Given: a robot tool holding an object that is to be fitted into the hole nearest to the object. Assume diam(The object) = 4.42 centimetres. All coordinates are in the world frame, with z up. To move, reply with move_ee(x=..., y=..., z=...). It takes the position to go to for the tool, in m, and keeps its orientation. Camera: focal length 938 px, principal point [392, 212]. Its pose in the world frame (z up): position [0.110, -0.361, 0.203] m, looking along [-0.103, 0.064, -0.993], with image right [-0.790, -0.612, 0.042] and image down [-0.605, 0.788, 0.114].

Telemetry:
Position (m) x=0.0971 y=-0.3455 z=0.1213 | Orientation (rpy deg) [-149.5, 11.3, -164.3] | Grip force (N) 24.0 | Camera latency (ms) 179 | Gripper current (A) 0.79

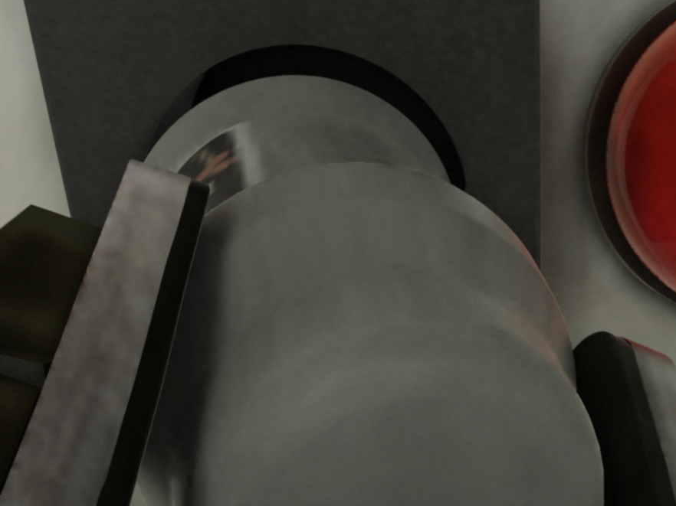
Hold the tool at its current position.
move_ee(x=0.0971, y=-0.3455, z=0.1213)
